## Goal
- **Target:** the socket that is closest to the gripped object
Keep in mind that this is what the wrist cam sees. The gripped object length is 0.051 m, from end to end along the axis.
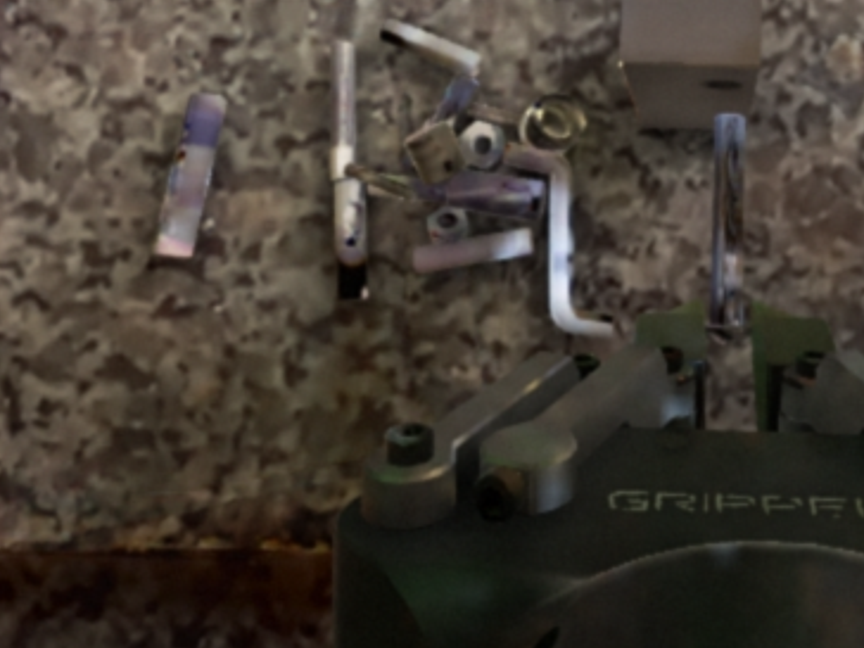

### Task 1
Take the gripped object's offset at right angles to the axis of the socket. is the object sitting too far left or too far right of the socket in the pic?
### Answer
too far right
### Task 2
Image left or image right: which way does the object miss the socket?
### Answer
Image right
